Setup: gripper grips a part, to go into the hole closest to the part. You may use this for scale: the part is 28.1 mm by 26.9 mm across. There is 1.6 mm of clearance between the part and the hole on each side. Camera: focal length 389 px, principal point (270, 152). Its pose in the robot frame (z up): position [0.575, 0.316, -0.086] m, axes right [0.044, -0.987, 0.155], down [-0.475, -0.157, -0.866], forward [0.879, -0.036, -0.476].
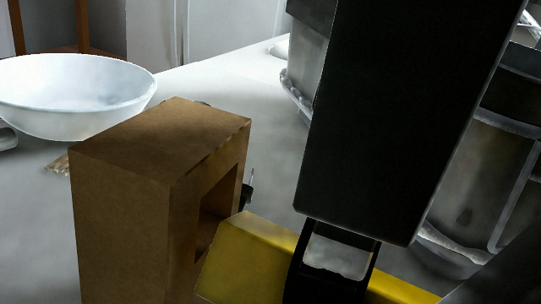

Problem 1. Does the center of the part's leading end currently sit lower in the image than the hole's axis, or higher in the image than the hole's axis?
Lower

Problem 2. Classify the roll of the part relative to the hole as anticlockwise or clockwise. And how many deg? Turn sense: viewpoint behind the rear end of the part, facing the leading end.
Clockwise, 25°

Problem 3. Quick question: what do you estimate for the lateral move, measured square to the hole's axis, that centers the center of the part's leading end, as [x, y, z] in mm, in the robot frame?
[10.8, -3.5, 6.1]

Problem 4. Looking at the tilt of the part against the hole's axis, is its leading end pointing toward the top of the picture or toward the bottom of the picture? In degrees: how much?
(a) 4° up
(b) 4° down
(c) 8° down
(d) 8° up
a

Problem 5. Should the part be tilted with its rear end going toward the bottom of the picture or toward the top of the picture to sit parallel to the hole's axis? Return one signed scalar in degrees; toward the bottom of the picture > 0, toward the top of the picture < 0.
-4

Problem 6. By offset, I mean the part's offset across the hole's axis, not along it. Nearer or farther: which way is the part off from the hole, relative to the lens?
Nearer

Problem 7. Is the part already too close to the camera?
Yes

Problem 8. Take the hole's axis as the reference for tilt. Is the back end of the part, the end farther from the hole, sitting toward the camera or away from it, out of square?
Away from it

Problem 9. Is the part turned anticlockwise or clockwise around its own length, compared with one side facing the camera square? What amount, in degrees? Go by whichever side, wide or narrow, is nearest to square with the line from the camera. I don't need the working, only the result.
Anticlockwise, 20°

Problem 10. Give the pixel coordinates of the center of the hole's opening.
(217, 211)

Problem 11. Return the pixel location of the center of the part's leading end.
(220, 247)

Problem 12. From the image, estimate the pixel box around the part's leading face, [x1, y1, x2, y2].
[191, 209, 244, 293]

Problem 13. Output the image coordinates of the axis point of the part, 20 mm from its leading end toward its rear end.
(269, 271)

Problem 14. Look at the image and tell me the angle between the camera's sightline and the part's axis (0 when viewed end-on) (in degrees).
77°

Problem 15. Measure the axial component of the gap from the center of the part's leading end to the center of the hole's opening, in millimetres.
8 mm

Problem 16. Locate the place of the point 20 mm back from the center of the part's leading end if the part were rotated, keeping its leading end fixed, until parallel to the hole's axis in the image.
(270, 267)

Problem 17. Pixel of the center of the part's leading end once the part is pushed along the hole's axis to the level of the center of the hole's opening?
(201, 240)

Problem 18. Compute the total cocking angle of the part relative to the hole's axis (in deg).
4°
